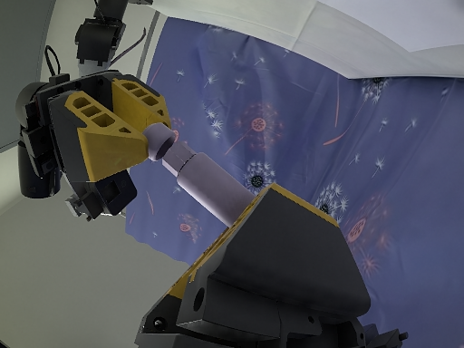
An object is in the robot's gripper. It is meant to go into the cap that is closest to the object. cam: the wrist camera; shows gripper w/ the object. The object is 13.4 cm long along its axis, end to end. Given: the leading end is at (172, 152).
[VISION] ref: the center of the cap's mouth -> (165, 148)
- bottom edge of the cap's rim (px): (156, 160)
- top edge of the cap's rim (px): (174, 135)
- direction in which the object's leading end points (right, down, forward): [-0.77, -0.64, 0.06]
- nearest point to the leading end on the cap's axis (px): (175, 155)
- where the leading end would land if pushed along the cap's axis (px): (161, 144)
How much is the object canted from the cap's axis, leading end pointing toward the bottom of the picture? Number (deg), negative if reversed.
-4
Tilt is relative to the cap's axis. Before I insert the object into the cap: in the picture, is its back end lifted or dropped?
Dropped
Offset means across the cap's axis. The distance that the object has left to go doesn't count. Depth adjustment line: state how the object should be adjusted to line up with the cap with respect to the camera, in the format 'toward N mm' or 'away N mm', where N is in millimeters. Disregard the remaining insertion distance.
away 10.0 mm
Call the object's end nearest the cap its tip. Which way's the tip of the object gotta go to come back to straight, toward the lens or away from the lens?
Toward
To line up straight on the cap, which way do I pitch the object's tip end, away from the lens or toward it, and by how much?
Toward the lens, 5°
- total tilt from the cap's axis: 6 degrees
